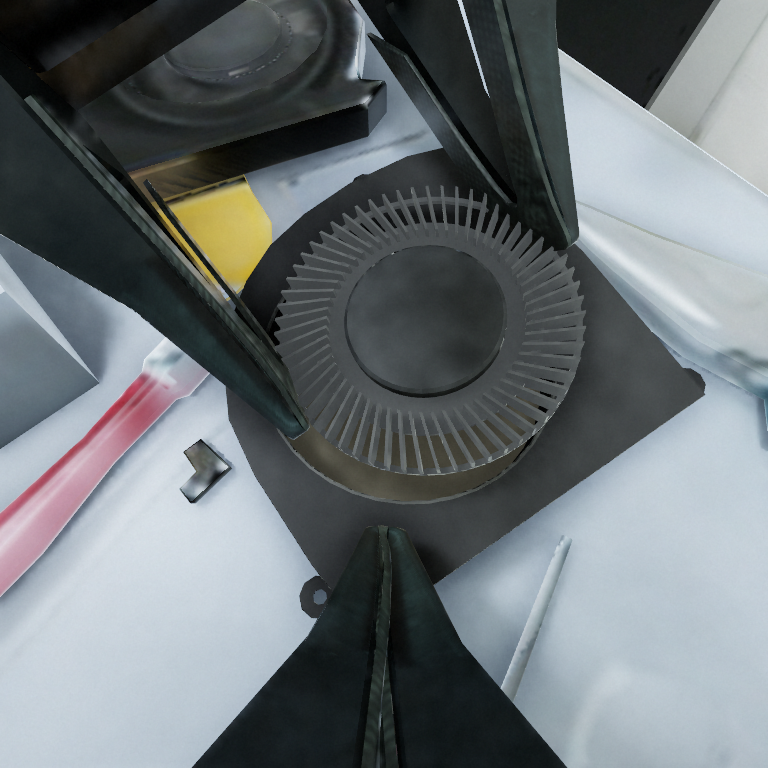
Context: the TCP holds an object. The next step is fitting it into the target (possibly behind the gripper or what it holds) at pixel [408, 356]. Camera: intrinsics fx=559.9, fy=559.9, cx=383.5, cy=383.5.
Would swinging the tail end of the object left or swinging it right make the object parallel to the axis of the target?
Right
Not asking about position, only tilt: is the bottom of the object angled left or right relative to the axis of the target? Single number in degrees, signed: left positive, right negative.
-7.9
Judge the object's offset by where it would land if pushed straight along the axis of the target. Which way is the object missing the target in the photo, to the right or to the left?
It's missing it to the right.
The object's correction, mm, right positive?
-2.8 mm
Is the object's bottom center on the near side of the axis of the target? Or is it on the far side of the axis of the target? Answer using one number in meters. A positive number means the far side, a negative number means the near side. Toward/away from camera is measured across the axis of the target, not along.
+0.0031
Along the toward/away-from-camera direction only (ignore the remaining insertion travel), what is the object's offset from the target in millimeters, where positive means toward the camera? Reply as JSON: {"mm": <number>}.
{"mm": -3.1}
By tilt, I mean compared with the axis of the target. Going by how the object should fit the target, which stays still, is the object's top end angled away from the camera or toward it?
The top end is angled 5.0 degrees toward the camera.
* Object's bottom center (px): (425,326)
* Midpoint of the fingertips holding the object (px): (429,323)
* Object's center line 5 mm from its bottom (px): (423,315)
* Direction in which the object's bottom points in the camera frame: [0.15, 0.32, 0.94]
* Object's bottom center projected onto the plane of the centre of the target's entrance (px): (423,344)
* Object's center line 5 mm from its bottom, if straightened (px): (427,313)
